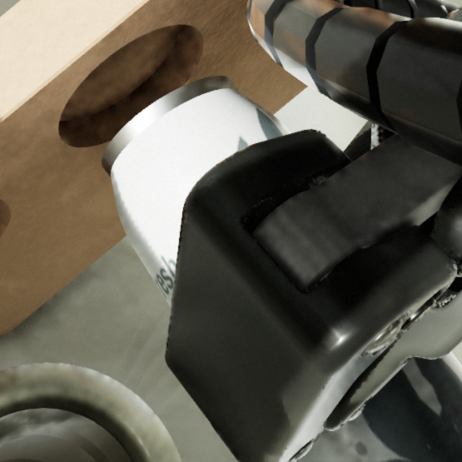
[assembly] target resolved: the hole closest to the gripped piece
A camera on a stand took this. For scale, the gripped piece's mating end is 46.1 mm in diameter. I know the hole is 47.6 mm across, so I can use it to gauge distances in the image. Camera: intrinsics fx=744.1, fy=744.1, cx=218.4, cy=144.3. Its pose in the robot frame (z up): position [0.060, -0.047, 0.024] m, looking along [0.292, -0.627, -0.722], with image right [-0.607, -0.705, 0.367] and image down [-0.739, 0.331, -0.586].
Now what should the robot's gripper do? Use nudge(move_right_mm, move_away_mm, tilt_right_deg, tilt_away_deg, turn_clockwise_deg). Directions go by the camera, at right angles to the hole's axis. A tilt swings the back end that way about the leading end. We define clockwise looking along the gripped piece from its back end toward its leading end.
nudge(-1.2, -3.0, 4, -1, 0)

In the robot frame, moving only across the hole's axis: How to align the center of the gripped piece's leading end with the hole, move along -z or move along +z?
+z

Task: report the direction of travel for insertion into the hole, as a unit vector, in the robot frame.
[1.00, 0.00, 0.00]

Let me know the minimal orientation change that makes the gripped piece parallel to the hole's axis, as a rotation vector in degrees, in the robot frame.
[0, 4, 3]

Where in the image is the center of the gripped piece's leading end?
[169, 126]

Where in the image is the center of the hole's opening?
[134, 88]

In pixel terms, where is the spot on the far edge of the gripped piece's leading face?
[183, 144]

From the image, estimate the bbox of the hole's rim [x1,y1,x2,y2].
[58, 24, 203, 147]

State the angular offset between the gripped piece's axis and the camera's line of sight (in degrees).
71°

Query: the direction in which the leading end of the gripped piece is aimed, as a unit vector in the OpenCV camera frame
[-0.55, -0.79, 0.27]

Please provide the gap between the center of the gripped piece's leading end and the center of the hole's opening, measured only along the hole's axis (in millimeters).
13.8 mm

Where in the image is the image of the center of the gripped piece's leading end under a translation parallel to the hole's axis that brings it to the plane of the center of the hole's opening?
[140, 89]

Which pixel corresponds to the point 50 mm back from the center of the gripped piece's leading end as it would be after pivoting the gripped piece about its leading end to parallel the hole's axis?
[285, 271]

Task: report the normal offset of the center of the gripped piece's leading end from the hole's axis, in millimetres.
3.2 mm
